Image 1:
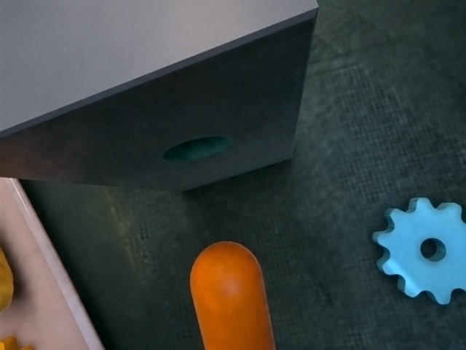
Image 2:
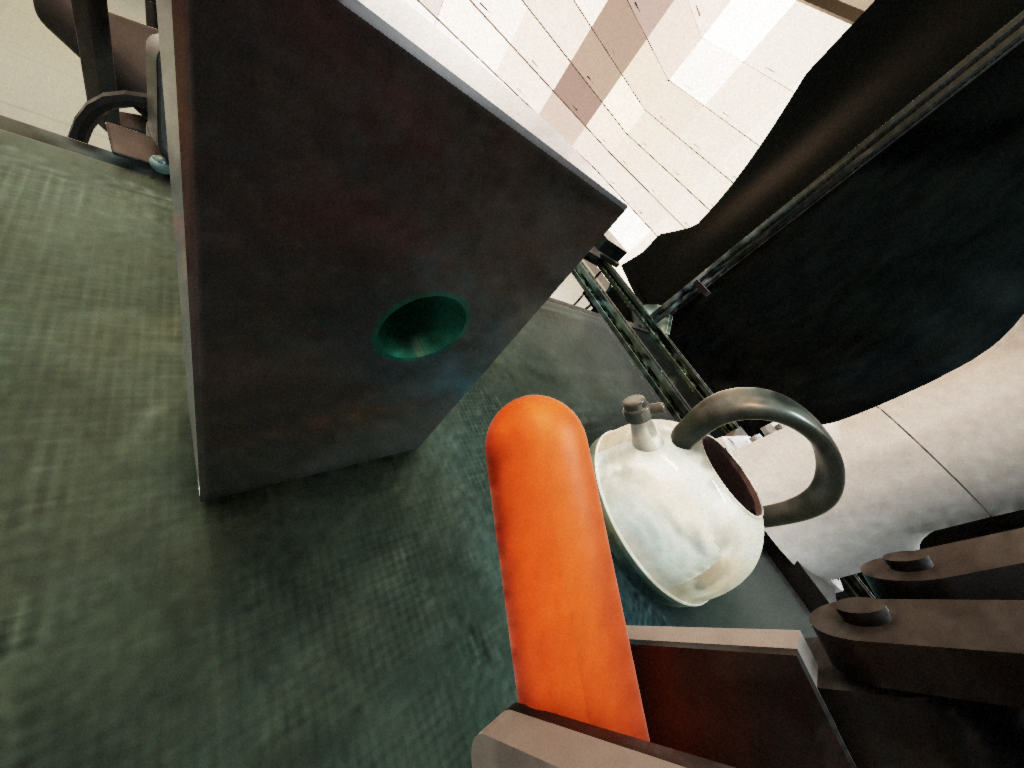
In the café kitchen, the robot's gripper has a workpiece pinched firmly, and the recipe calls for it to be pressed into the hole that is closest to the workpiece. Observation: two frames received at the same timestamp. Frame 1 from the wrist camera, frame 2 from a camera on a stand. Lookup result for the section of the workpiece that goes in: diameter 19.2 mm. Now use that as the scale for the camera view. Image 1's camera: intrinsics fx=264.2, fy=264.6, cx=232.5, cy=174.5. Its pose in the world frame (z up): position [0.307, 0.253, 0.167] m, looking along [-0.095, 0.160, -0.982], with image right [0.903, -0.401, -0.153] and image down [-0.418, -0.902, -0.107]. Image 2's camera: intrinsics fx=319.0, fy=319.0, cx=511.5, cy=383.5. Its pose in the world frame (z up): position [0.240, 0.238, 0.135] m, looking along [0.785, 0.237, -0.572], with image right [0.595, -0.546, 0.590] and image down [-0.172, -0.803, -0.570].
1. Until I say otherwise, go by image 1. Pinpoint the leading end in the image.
(219, 245)

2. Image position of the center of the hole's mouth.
(196, 149)

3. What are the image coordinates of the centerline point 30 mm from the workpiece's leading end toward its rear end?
(239, 344)

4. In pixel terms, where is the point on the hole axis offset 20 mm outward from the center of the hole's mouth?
(212, 209)

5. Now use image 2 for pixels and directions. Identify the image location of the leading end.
(527, 395)

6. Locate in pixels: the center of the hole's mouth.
(424, 330)

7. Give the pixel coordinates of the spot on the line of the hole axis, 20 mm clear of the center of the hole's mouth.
(456, 397)

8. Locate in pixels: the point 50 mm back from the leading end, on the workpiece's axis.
(578, 704)

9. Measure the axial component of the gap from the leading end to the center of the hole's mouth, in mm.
29.8 mm

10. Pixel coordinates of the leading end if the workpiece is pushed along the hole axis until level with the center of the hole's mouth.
(464, 286)

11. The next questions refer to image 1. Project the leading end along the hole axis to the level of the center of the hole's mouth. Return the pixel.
(190, 135)

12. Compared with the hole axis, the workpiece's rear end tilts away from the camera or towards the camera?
Away

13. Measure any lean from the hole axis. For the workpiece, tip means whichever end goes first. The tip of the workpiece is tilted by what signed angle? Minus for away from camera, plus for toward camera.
+20°

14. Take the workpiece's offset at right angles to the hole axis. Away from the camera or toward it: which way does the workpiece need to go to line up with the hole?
away

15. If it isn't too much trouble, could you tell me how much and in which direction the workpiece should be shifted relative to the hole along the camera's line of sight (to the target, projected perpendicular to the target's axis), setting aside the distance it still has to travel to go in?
15.5 mm away from the camera

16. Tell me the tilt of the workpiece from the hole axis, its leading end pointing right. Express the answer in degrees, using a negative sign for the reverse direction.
+3

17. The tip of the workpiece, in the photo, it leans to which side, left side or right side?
right

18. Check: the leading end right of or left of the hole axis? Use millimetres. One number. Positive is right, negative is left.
-0.7

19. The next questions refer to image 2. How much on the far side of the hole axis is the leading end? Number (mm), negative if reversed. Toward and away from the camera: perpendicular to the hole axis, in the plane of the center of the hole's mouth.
-8.2

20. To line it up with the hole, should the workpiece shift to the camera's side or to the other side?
the other side

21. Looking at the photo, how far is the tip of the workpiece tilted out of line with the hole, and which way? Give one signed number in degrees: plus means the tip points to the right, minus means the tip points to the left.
19°
